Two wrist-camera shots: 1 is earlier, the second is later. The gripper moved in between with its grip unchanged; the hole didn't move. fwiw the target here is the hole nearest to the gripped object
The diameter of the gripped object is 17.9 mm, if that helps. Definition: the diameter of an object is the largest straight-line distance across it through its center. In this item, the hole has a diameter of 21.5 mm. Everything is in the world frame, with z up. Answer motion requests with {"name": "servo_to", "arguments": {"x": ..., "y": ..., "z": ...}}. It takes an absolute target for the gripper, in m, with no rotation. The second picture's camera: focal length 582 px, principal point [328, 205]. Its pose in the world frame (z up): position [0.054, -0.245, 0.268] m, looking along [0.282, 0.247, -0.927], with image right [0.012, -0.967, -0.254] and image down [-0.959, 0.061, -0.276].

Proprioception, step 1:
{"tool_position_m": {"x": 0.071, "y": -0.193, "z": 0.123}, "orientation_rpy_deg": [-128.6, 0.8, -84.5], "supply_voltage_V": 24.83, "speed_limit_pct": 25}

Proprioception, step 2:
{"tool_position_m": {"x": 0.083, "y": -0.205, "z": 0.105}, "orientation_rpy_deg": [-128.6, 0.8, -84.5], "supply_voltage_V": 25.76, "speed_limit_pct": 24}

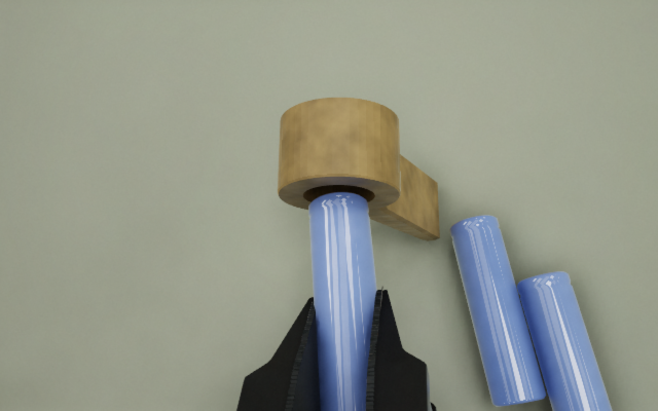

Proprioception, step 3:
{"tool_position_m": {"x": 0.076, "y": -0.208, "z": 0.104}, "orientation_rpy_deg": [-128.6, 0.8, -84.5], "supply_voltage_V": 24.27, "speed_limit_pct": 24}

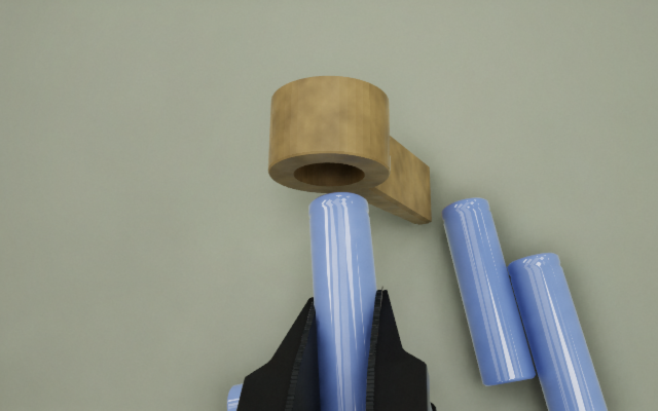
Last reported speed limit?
24%
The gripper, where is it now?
{"x": 0.076, "y": -0.208, "z": 0.104}
